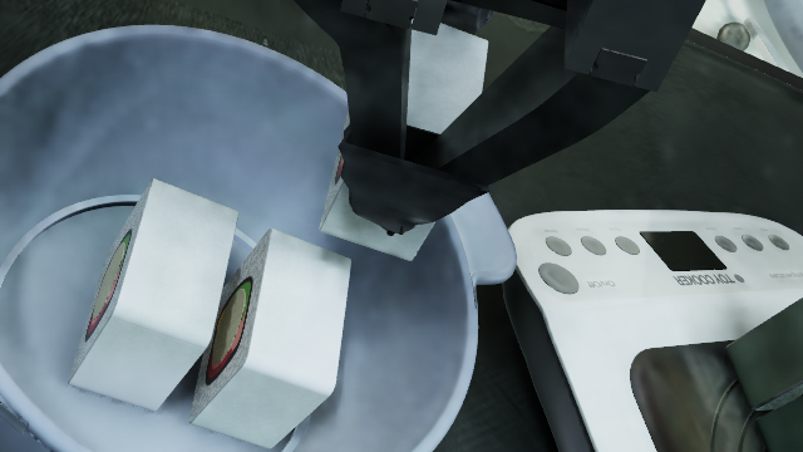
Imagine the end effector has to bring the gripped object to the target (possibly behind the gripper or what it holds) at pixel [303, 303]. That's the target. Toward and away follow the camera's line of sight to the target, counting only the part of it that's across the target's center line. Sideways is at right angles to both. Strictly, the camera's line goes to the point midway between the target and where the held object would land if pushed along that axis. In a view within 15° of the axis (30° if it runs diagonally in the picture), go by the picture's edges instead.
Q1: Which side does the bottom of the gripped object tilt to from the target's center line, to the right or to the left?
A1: Right

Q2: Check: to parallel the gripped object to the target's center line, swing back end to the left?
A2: No

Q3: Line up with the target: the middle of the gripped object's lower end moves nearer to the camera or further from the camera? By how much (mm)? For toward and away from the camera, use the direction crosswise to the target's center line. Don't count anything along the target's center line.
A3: 19.6 mm nearer

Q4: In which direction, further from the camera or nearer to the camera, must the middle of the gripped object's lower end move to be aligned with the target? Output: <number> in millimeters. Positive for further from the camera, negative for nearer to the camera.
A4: -19.6

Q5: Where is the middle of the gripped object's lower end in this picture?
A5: x=315, y=215

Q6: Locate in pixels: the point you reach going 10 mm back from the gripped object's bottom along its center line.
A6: x=327, y=190

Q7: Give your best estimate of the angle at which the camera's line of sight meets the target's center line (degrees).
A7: 38

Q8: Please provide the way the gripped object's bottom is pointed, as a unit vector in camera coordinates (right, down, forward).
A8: [-0.33, 0.57, 0.75]

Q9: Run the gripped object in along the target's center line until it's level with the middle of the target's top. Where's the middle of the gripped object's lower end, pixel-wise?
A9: x=309, y=223

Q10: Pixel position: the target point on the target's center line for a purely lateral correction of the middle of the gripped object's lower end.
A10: x=310, y=296
